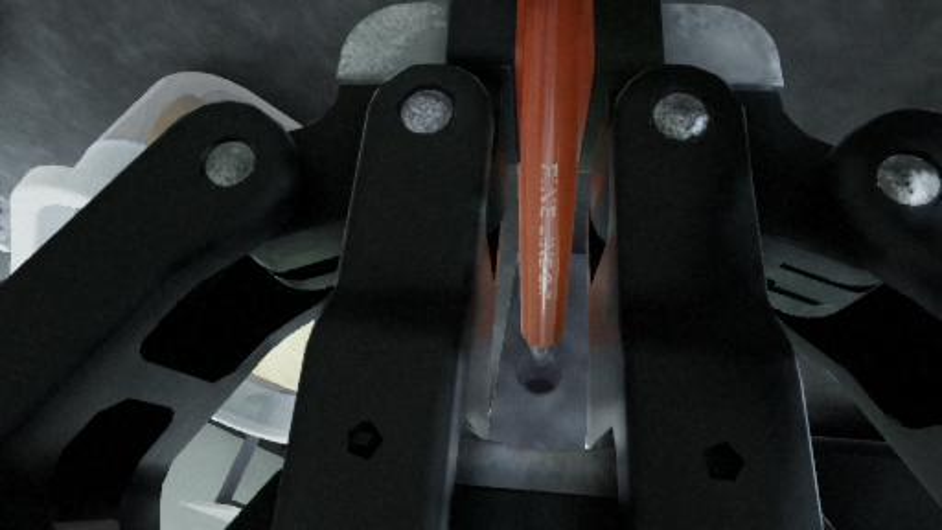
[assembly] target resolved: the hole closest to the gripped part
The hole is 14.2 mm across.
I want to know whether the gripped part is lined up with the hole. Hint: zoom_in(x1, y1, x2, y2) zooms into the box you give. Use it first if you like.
zoom_in(420, 270, 610, 460)
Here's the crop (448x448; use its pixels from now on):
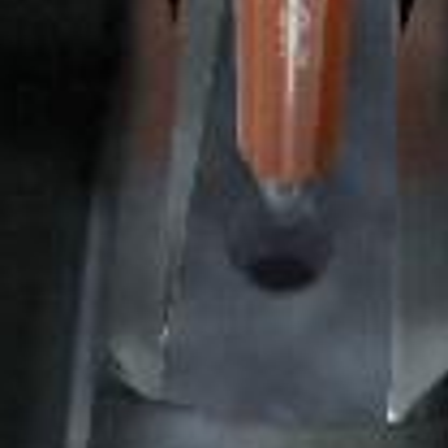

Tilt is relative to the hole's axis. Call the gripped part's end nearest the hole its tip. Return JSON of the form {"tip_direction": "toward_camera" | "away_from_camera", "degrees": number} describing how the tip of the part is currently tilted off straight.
{"tip_direction": "toward_camera", "degrees": 4}

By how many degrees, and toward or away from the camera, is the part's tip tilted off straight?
4 degrees, toward the camera.

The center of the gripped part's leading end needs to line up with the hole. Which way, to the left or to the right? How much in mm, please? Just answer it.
0.7 mm left

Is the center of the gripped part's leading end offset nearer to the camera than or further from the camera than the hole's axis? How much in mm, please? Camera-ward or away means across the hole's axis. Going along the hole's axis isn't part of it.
1.1 mm further
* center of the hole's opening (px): [279, 240]
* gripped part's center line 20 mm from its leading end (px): [287, 149]
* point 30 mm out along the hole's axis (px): [280, 130]
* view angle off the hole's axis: 24°
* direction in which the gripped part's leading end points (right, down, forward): [0.08, 0.61, 0.79]
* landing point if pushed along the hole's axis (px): [284, 232]
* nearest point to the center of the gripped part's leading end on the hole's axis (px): [279, 236]
